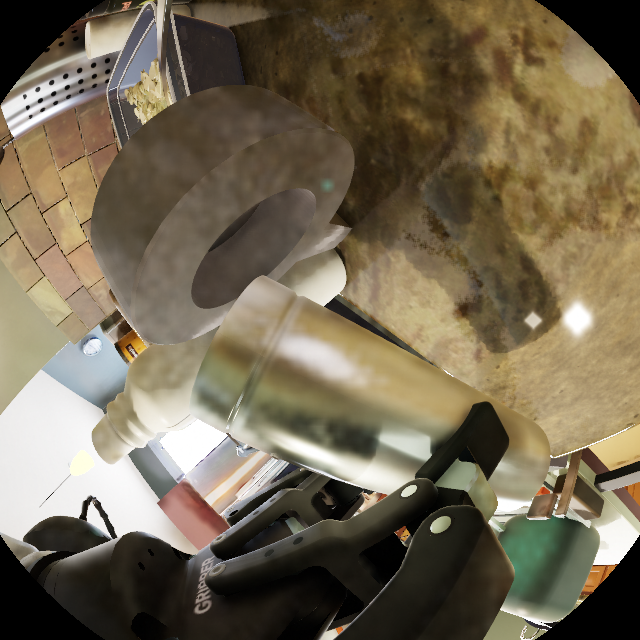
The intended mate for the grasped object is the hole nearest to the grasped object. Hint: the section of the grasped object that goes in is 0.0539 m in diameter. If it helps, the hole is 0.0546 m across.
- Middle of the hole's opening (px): (258, 253)
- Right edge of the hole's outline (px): (316, 207)
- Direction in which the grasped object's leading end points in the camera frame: [-0.88, -0.46, -0.11]
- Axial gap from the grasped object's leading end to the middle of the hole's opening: 15.6 mm
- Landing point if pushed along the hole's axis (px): (200, 312)
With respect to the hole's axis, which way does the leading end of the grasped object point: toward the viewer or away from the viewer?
Toward
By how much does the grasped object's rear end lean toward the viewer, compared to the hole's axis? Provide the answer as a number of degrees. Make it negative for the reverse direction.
-5
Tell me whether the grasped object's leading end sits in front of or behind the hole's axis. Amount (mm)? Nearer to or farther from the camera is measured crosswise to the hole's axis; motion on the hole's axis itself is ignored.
Behind, 5.4 mm
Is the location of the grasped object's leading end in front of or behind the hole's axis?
Behind
